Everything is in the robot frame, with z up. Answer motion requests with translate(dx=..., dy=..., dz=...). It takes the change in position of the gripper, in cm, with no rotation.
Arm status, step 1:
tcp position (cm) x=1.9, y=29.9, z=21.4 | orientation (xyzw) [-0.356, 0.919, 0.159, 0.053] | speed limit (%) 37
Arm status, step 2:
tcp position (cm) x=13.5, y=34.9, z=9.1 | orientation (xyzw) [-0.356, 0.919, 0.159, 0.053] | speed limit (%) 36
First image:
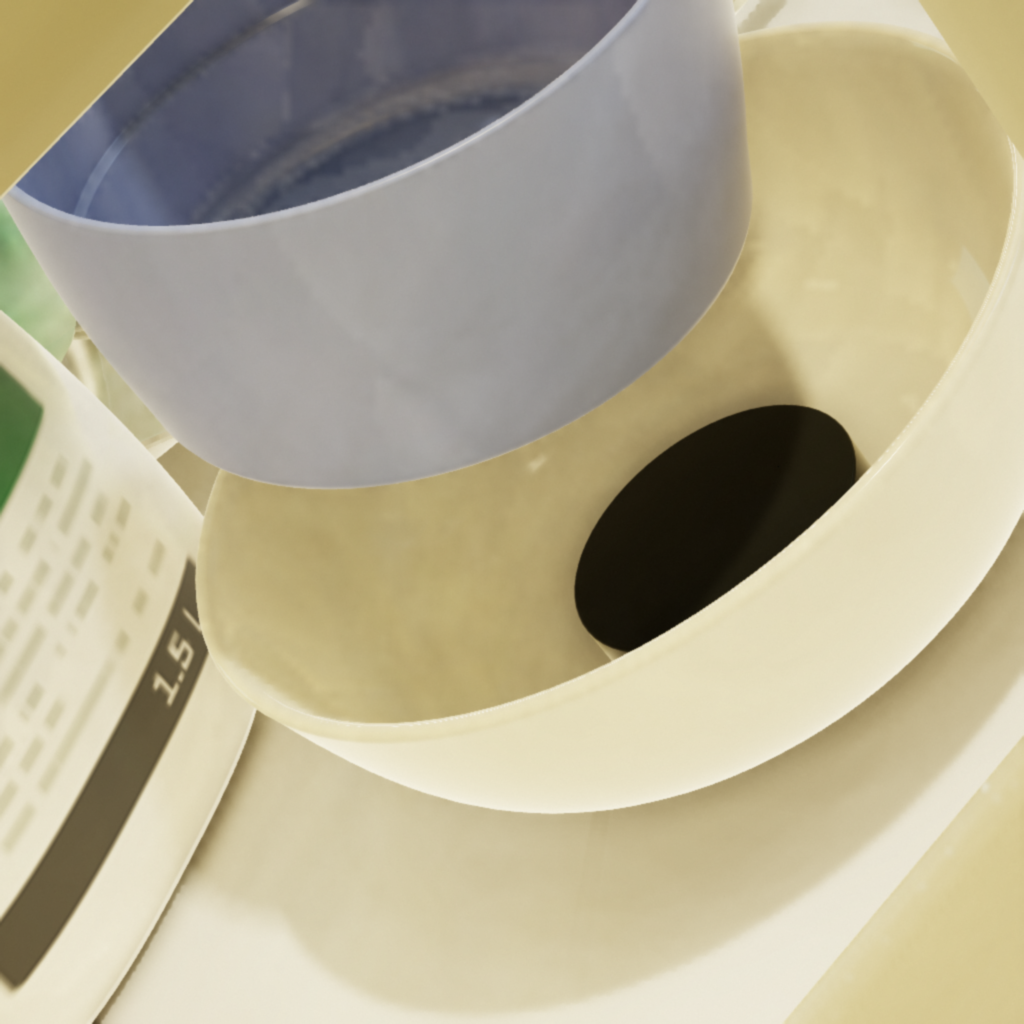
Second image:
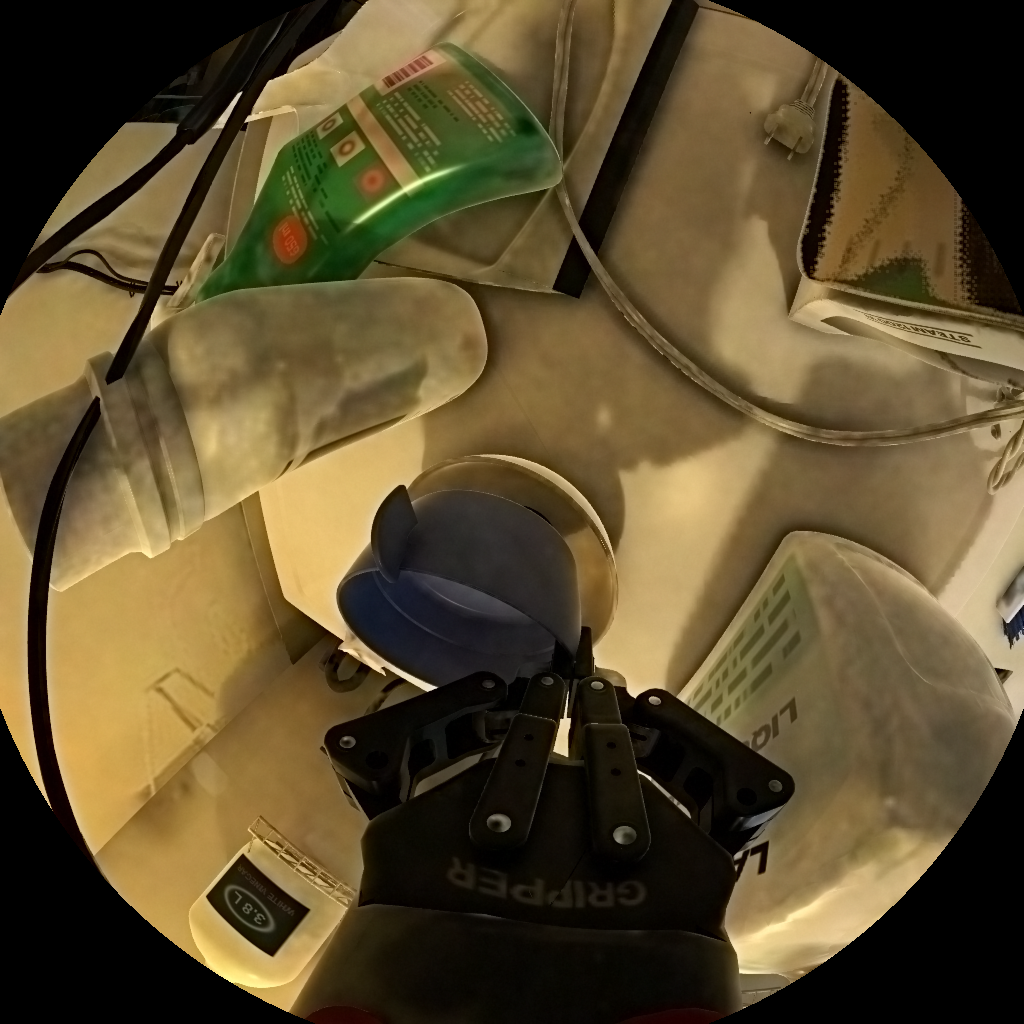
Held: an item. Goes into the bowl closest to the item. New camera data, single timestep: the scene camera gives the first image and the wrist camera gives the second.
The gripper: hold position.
translate(dx=0.0, dy=0.0, dz=0.0)
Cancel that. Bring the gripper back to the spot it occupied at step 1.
translate(dx=-11.6, dy=-5.0, dz=12.3)
